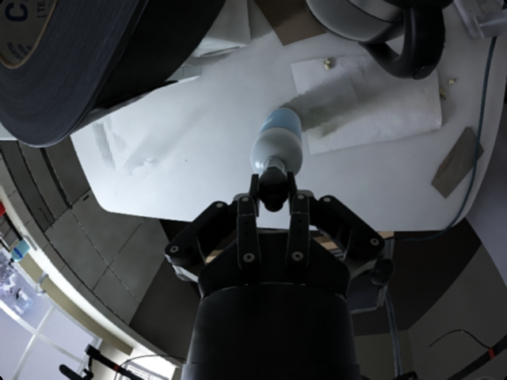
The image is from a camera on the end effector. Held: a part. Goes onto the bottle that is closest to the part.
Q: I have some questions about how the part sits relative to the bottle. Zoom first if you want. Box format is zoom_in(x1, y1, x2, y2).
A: zoom_in(230, 130, 330, 230)
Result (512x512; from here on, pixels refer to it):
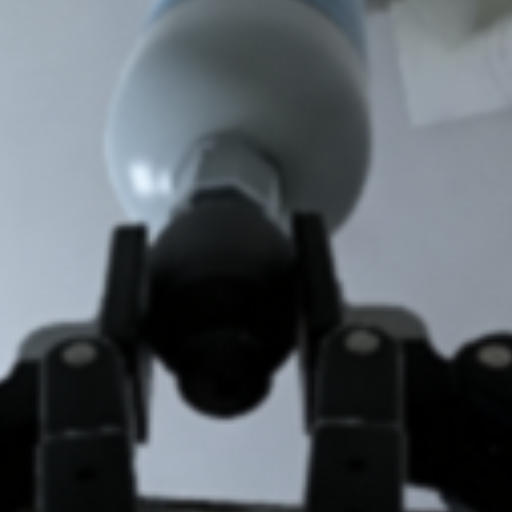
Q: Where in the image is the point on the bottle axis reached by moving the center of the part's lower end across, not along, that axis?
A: (210, 285)
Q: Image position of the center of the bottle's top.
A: (222, 226)
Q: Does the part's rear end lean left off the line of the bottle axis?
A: No
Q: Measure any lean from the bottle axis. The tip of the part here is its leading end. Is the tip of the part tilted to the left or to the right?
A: The tip is tilted to the left.
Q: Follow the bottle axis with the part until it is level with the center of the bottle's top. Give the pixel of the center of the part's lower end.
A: (232, 206)
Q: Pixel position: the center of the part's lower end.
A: (221, 265)
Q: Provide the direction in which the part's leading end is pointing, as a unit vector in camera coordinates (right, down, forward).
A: [0.06, -0.56, 0.83]
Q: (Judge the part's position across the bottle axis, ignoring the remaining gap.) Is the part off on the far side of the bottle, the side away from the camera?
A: No
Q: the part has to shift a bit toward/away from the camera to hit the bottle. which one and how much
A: away, 5 mm
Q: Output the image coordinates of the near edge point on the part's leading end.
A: (234, 200)
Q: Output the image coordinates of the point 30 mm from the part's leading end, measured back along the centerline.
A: (224, 363)
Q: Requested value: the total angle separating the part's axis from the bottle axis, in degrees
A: 6°
